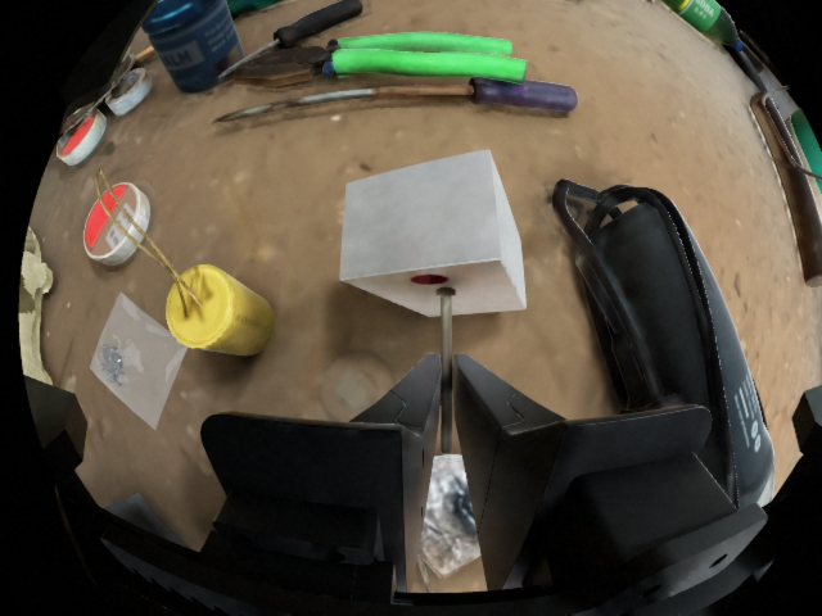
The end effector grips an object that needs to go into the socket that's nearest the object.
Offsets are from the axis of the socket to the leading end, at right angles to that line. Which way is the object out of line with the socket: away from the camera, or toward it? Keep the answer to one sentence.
It is out of line away from the camera.
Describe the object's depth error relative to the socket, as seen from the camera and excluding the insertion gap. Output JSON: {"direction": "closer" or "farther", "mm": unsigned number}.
{"direction": "farther", "mm": 4.5}
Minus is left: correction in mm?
-5.2 mm
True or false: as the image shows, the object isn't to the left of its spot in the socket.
True
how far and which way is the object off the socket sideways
5.2 mm right
